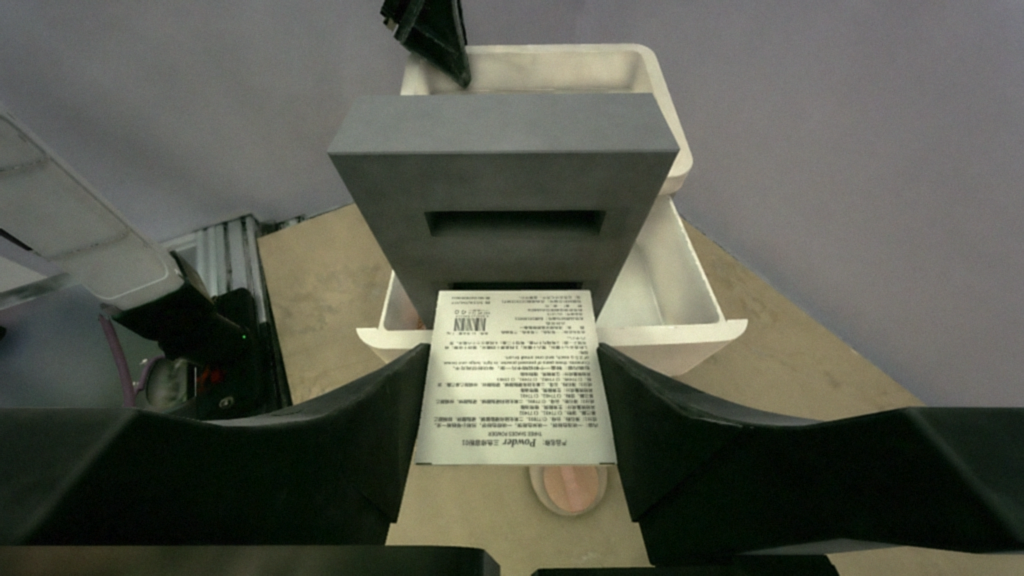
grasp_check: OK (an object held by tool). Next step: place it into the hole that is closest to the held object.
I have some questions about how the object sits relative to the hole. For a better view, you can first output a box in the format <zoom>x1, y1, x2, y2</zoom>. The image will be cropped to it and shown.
<zoom>350, 160, 720, 530</zoom>
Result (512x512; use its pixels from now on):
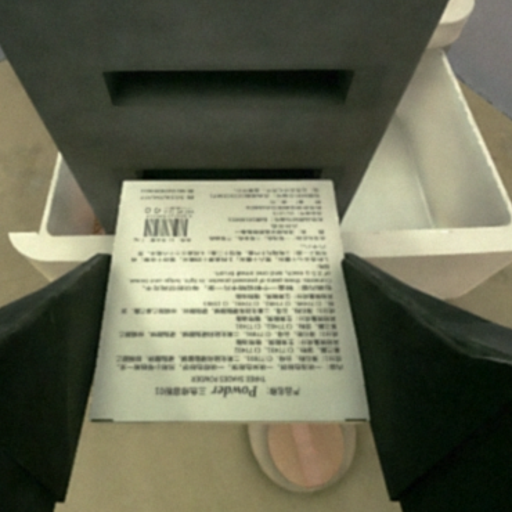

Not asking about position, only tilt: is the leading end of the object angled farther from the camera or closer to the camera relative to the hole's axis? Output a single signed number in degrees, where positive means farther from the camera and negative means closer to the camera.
-1

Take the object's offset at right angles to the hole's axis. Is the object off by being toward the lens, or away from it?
Toward the lens, 14.7 mm.

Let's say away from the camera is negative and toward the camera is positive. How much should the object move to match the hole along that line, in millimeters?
-14.7 mm

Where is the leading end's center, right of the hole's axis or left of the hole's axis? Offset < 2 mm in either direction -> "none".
none

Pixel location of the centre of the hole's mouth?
(228, 179)

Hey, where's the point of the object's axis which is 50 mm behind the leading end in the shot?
(228, 324)

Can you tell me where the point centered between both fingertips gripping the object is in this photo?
(227, 246)

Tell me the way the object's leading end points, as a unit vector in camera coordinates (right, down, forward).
[0.00, -0.85, 0.53]

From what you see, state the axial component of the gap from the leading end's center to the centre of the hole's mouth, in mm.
14.3 mm

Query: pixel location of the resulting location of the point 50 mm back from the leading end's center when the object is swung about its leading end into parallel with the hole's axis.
(228, 324)

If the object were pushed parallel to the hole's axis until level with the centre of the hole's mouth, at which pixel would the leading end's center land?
(227, 159)

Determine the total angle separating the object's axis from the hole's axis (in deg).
1°
